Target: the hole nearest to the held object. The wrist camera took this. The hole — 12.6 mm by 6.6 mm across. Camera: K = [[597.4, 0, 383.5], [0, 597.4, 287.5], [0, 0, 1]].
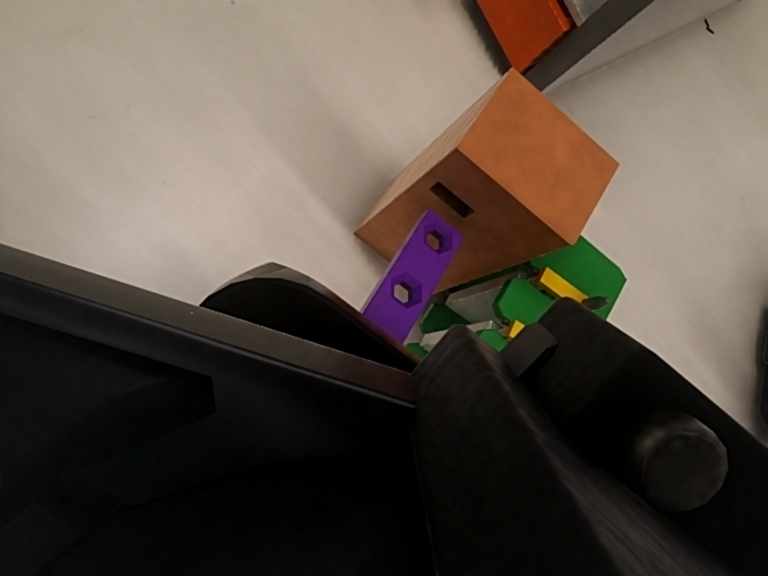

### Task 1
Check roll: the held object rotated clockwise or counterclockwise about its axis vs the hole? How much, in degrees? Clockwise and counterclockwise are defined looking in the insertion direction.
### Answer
counterclockwise, 1.3°

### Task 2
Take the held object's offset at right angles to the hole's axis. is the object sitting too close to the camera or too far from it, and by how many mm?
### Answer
too far from the camera, 1.9 mm

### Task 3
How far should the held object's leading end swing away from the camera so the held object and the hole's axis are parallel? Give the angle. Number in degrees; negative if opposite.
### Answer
-9.7

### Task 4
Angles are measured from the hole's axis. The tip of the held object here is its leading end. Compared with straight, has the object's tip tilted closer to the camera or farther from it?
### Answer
Farther from the camera.

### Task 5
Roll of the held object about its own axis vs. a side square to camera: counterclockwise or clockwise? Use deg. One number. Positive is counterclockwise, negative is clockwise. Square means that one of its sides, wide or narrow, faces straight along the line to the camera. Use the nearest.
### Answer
-12.4

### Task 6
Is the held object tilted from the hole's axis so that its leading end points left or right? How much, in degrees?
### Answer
left, 2.0°

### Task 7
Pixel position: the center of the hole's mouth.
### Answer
(451, 200)

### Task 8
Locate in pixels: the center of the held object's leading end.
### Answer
(441, 226)

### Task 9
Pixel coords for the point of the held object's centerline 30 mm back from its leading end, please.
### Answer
(388, 313)

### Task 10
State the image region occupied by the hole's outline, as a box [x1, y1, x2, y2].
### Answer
[428, 181, 475, 218]

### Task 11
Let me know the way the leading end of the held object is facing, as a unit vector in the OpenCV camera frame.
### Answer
[0.47, -0.75, 0.47]

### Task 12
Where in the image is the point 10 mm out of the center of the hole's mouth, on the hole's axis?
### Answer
(432, 228)

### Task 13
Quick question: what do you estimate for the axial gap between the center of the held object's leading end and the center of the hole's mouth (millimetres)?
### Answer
7.2 mm

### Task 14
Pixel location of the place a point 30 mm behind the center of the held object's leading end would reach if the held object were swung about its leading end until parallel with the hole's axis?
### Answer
(380, 317)

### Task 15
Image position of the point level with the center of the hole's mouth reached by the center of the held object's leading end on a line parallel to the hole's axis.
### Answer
(455, 206)

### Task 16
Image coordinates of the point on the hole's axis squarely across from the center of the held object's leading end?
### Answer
(438, 220)
